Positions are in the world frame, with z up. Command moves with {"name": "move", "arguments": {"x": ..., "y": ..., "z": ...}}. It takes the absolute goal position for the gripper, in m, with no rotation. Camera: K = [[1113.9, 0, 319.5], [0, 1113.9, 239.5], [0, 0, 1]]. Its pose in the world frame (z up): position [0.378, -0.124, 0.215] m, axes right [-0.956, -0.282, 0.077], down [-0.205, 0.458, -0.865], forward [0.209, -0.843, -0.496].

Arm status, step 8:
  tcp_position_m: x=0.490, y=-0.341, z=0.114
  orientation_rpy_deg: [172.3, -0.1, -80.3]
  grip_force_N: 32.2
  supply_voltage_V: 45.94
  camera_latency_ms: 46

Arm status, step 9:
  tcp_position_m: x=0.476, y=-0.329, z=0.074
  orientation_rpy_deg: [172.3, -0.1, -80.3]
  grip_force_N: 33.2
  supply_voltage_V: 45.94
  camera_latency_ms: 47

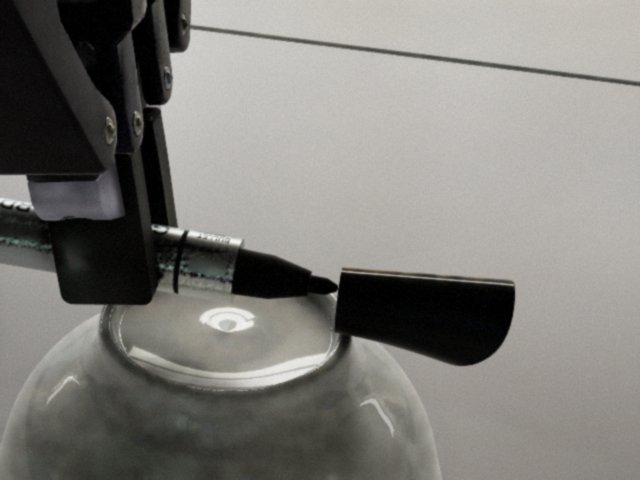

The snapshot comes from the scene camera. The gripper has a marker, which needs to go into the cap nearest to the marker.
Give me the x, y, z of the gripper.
x=0.476, y=-0.329, z=0.074
